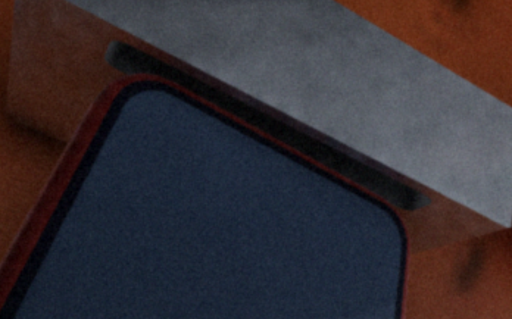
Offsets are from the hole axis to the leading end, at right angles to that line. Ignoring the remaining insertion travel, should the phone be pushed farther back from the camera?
No.
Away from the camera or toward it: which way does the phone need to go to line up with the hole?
toward
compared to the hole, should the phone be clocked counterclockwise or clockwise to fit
counterclockwise
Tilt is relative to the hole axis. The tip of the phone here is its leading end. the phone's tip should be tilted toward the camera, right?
yes
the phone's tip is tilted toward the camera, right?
no
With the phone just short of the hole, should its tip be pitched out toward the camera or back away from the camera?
Out toward the camera
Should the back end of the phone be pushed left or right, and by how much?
Left, 4°
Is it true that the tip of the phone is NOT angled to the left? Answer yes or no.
no
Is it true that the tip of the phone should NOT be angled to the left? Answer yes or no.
yes
